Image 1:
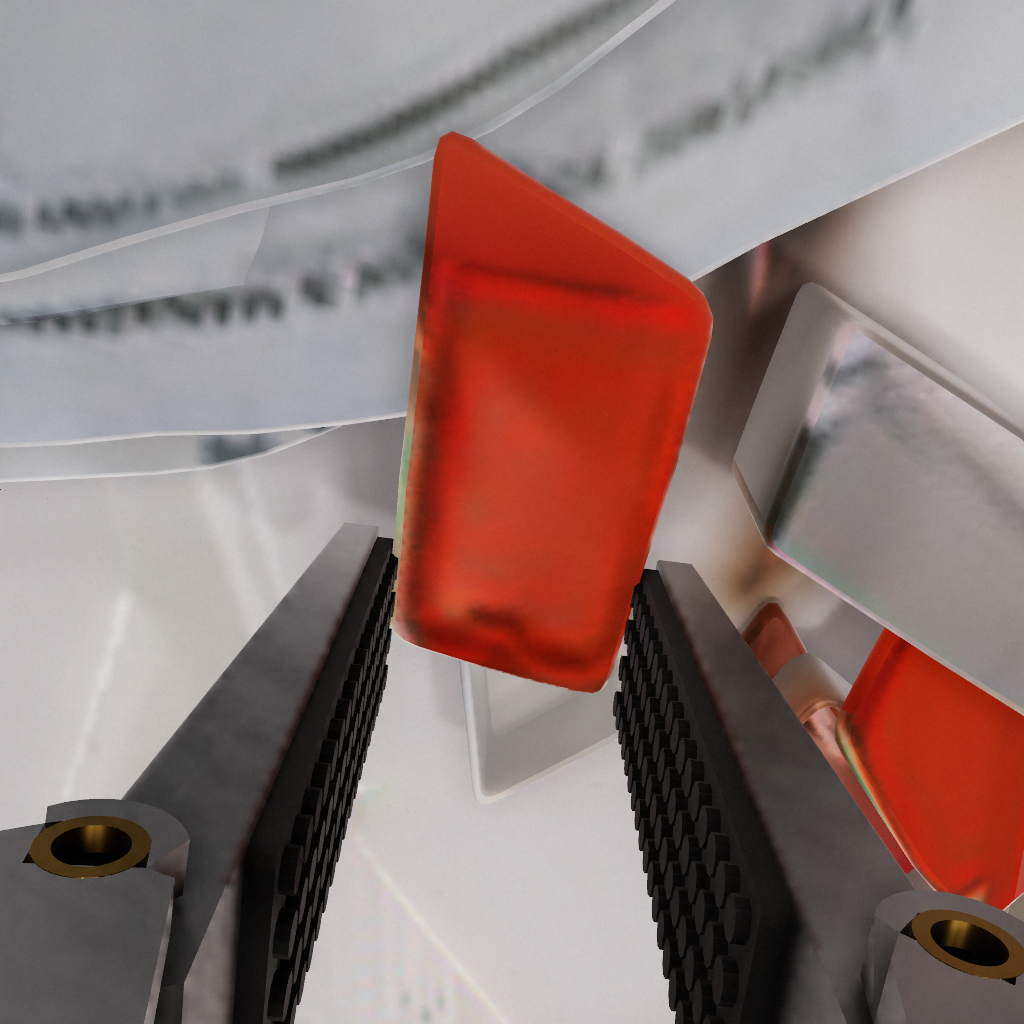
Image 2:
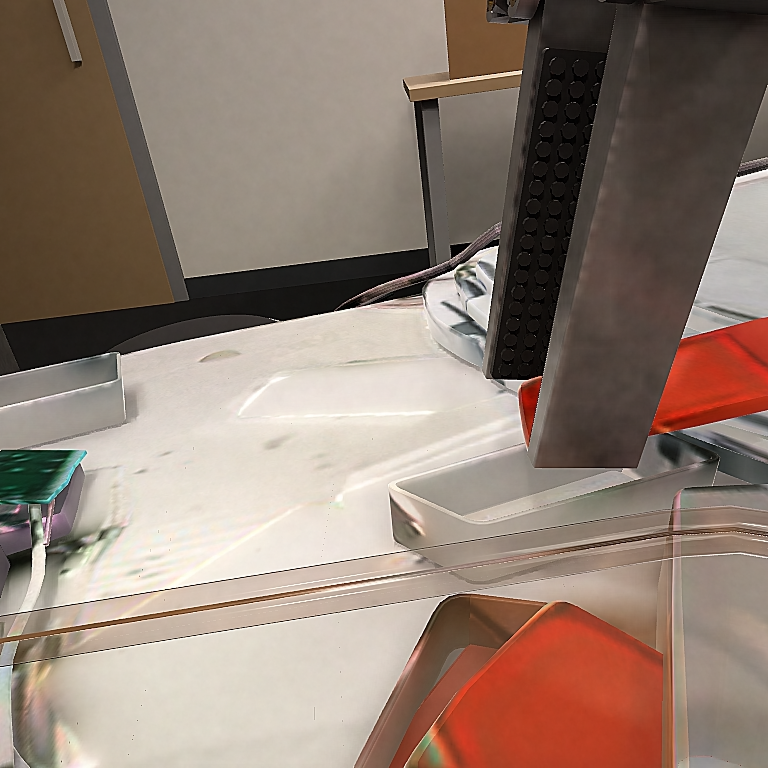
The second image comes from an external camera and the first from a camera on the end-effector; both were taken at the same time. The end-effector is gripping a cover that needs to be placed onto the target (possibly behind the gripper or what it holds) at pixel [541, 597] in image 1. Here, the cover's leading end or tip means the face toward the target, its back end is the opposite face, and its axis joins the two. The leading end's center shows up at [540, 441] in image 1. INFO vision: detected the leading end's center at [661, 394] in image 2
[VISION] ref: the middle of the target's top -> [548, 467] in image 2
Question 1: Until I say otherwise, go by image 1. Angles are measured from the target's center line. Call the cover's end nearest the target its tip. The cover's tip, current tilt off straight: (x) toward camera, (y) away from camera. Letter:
x

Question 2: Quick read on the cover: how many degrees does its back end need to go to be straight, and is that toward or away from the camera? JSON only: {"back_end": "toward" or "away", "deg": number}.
{"back_end": "toward", "deg": 6.8}

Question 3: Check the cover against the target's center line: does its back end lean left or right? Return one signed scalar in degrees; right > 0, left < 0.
0.2

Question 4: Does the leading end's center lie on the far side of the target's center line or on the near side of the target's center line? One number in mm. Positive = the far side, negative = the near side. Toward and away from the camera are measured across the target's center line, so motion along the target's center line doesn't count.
-27.8

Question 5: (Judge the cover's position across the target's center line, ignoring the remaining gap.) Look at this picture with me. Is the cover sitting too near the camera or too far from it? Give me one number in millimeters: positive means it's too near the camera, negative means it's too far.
+27.8 mm
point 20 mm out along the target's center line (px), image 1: [539, 681]
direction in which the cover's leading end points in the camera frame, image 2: [0.24, 0.85, 0.47]
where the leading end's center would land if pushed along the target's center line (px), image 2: [657, 439]
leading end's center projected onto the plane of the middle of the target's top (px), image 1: [541, 404]

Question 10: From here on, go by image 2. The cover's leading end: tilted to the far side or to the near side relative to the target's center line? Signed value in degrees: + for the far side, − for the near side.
3.6

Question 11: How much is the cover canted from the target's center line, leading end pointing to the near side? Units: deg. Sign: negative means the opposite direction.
-3.6
